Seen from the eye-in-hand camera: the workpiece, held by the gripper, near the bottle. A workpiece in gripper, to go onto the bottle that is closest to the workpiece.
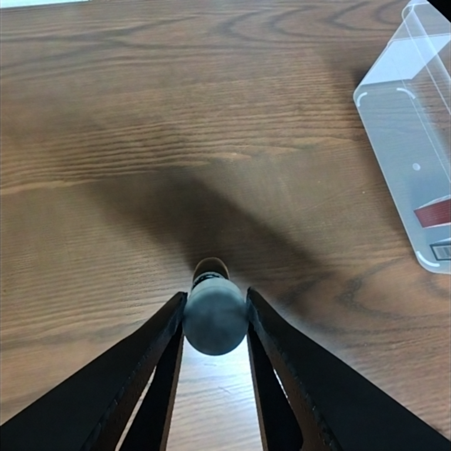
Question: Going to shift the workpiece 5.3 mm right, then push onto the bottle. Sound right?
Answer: No. That move goes the wrong way. Tilt the workpiece's rear end 6.8° up in the image, pivoting on its leading end. Shift the workpiece 5.3 mm left. Then push it straight on.
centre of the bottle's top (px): (209, 295)
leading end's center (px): (216, 307)
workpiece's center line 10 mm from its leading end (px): (215, 315)
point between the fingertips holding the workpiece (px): (216, 299)
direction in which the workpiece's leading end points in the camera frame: [-0.04, 0.09, 1.00]
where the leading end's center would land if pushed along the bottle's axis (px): (217, 296)
